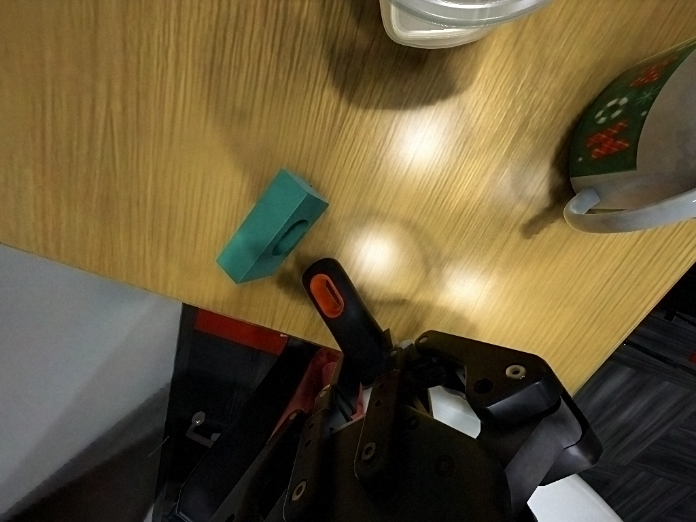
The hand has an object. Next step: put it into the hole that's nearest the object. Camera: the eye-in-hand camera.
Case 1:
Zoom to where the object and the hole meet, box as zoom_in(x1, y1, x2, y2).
zoom_in(230, 160, 480, 410)
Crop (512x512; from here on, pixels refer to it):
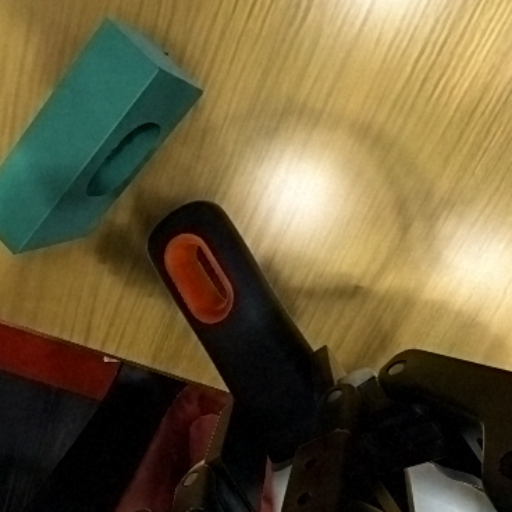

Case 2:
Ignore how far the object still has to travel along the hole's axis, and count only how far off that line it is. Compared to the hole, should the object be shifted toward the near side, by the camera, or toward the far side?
Toward the near side, 20 mm.

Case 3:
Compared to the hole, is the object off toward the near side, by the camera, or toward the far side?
Toward the far side, 20 mm.

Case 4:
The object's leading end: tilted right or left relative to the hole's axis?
Right

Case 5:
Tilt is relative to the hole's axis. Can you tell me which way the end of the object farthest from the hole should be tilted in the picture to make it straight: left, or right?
Right

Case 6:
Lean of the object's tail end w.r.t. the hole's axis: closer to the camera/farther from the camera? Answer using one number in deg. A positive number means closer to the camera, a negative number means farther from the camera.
0
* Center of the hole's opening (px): (123, 160)
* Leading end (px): (173, 213)
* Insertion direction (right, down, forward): [-0.71, -0.69, 0.12]
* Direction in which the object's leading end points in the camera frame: [-0.56, -0.82, 0.14]
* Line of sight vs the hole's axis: 68°
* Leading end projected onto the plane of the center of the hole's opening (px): (135, 175)
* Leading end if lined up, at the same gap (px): (166, 203)
